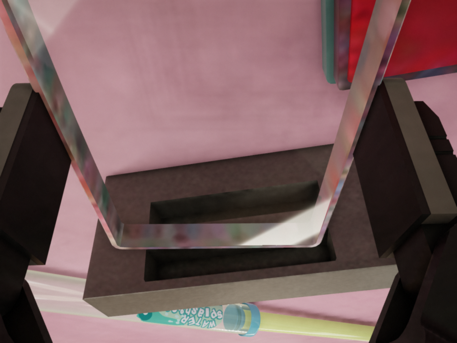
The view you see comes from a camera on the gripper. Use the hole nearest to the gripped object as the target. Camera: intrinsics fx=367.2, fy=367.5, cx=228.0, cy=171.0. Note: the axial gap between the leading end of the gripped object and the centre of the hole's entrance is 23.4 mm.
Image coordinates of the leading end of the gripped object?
(217, 237)
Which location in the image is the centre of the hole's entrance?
(236, 254)
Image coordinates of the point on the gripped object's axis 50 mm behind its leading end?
(219, 143)
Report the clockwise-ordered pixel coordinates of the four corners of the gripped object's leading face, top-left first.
(118, 227), (313, 226), (317, 248), (114, 250)
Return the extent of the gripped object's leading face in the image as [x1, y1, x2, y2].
[114, 226, 317, 250]
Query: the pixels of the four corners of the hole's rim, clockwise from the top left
(146, 249), (329, 227), (336, 260), (143, 282)
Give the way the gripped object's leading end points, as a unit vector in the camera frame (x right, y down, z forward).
[-0.03, 0.66, 0.75]
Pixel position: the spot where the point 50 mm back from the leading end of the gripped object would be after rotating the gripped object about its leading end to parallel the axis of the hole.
(182, 154)
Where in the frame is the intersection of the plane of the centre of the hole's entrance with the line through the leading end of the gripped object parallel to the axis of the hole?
(227, 262)
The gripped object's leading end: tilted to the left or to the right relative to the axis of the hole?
Left
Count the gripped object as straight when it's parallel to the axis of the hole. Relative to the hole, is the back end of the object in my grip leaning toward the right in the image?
Yes
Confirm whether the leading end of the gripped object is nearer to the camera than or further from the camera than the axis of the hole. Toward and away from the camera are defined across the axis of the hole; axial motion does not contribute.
Nearer
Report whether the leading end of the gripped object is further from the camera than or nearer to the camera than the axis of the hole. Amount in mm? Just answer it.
Nearer, 2 mm
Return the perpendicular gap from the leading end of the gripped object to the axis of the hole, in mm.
5 mm
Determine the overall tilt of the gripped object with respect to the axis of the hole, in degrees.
12°
